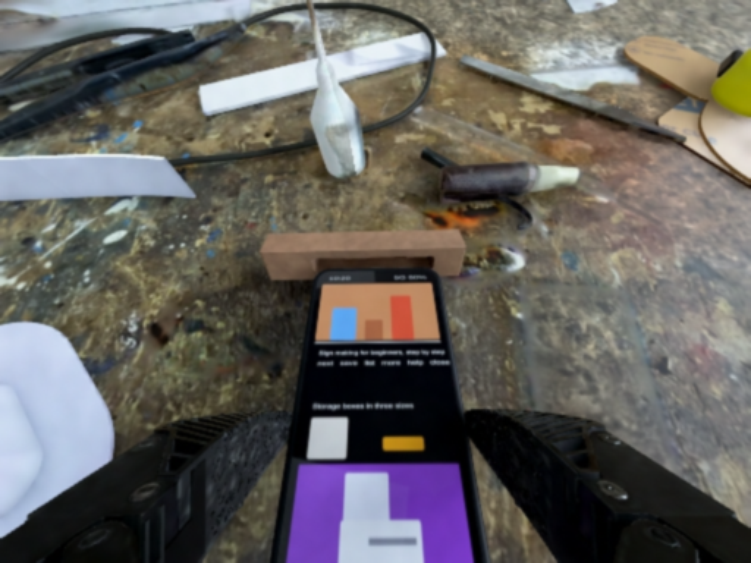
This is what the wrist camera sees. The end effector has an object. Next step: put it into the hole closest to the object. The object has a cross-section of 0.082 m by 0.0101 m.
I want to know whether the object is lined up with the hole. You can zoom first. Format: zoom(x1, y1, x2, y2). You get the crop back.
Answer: zoom(160, 103, 620, 563)
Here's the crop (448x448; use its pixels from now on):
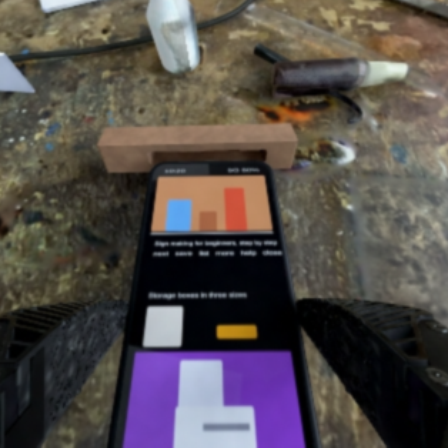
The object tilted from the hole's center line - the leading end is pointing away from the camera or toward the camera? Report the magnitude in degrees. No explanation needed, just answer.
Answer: 13° toward
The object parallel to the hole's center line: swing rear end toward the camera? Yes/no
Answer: yes
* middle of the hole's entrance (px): (207, 157)
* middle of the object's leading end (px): (211, 164)
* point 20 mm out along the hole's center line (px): (207, 176)
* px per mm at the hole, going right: 1.4
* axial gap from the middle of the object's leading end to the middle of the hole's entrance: 0.72 cm
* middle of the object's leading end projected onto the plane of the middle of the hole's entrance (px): (210, 157)
